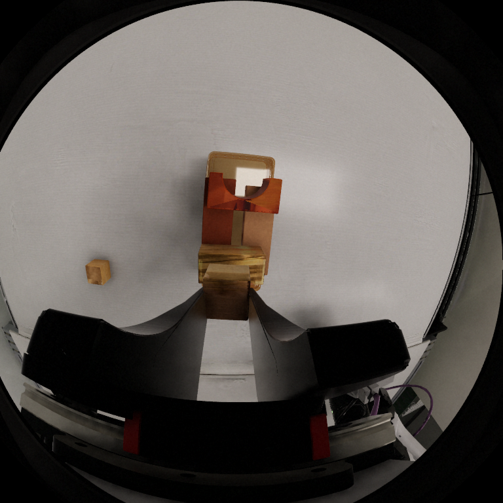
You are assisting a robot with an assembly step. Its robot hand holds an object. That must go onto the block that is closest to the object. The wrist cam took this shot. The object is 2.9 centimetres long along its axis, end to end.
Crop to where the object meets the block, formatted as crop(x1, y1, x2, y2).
crop(150, 170, 300, 320)
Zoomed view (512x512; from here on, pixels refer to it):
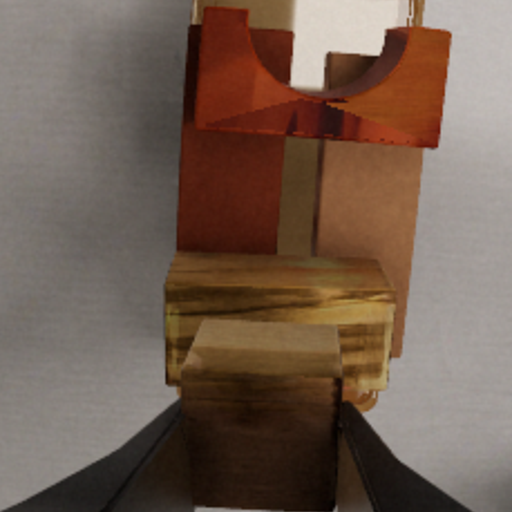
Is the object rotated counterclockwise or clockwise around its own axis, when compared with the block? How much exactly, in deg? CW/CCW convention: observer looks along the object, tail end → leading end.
0.3° counterclockwise
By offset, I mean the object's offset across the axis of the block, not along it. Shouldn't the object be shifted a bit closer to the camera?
No
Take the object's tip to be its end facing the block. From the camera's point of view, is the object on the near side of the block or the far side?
The near side.
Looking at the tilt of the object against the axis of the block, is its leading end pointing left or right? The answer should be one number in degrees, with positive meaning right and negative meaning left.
4.6
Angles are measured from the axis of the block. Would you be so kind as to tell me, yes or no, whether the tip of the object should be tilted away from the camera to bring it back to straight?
No
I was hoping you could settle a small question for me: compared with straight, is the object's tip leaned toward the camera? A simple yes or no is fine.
No
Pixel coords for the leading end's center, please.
[268, 383]
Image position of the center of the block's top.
[279, 340]
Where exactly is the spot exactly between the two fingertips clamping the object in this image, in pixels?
[262, 395]
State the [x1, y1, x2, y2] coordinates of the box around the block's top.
[163, 282, 398, 392]
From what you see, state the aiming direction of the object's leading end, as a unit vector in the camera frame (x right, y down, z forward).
[-0.05, -0.26, 0.96]
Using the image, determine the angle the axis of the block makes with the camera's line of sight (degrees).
22.9
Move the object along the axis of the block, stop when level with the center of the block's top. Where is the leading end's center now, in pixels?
[264, 332]
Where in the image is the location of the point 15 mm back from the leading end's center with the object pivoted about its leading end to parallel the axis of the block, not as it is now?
[270, 416]
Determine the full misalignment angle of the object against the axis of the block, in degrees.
5.5
